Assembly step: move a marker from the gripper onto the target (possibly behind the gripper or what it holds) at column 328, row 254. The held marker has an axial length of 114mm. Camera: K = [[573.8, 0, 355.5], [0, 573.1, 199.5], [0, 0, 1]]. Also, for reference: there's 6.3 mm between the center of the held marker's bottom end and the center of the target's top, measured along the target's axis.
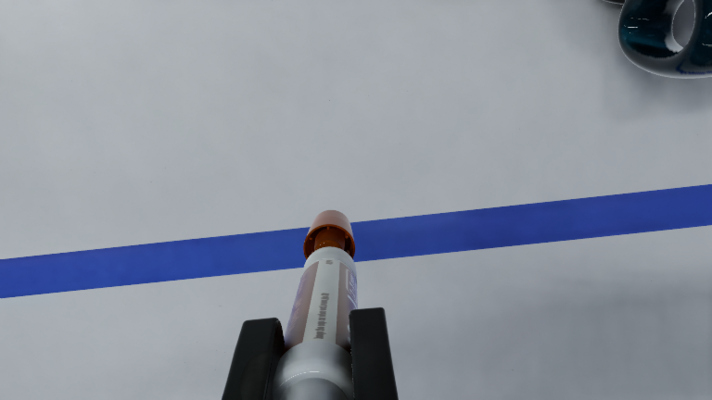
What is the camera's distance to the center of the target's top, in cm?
19.7 cm

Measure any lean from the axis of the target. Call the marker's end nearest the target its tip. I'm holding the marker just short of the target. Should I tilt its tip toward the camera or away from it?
Toward the camera.

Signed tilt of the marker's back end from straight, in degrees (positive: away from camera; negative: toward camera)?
-8°

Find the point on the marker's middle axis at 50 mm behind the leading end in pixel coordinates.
[323, 325]

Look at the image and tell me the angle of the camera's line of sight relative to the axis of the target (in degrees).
22 deg

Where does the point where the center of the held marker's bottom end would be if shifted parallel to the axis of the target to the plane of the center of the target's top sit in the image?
[330, 264]

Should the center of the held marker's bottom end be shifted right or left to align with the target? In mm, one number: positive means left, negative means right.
1.2

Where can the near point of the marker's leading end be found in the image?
[333, 246]

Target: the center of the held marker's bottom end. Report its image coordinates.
[329, 272]

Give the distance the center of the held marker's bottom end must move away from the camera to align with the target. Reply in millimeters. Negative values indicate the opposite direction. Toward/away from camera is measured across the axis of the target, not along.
-3.7

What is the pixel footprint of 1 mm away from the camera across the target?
2.7

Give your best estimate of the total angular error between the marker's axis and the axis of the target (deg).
8 deg
